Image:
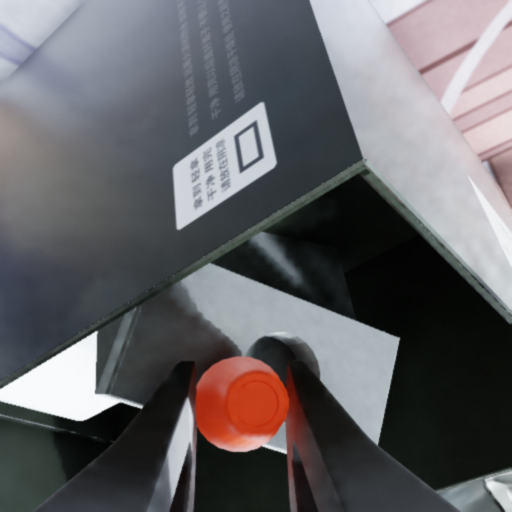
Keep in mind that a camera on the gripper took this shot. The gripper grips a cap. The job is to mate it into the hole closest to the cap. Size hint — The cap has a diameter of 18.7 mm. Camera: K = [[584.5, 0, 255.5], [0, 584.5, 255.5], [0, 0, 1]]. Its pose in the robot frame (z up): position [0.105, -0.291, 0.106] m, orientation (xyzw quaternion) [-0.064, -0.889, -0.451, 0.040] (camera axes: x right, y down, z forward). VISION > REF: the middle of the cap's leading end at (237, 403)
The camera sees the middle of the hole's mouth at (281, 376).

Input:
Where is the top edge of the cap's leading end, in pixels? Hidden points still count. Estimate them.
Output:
(237, 356)
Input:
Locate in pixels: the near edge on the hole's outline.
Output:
(239, 376)
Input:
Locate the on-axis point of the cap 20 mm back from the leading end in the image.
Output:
(246, 403)
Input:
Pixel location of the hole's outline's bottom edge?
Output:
(282, 422)
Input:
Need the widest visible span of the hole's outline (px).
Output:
90
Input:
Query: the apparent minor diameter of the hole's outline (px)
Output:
80
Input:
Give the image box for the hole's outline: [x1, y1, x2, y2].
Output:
[240, 331, 320, 421]
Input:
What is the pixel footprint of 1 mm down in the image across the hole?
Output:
4.6
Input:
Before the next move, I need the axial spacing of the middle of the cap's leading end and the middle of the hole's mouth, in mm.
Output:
3.2
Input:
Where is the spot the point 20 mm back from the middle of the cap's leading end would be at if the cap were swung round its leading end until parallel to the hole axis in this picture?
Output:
(275, 405)
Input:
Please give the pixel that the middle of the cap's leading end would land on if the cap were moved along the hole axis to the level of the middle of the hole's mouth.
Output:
(232, 402)
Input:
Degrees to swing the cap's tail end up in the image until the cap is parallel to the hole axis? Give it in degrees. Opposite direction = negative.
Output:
-1
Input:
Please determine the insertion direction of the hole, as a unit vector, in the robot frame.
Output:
[0.38, 0.83, -0.42]
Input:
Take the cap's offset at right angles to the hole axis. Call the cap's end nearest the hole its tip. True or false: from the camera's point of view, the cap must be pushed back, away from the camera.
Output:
True
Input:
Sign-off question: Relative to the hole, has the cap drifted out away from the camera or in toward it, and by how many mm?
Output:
In toward the camera, 11.3 mm
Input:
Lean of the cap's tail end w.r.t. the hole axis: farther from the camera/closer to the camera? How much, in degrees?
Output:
15 degrees closer
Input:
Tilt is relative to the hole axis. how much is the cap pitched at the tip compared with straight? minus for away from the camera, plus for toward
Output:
-15°
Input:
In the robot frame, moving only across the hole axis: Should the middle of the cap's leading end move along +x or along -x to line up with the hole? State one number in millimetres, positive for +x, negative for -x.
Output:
-11.2
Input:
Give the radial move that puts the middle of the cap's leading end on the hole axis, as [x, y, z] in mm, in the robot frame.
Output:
[-11.2, 2.4, -5.4]
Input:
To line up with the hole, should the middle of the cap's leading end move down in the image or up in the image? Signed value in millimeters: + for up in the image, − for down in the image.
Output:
5.5
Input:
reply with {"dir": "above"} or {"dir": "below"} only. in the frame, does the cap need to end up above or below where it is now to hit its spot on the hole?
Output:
{"dir": "above"}
